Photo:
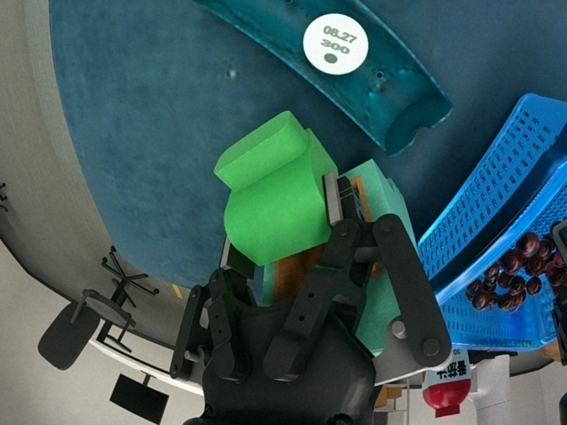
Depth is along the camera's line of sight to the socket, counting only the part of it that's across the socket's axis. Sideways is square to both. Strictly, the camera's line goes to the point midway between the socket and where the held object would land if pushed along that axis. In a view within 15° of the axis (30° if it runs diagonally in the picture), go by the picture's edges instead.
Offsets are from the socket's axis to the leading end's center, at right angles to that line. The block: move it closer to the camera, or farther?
Closer
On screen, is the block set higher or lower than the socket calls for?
higher
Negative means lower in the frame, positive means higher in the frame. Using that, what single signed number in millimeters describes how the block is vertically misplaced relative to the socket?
+6 mm
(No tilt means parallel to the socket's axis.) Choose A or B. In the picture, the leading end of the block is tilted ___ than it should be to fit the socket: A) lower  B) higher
A
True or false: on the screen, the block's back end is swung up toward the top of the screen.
True
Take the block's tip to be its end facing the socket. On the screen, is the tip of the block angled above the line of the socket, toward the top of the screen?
No
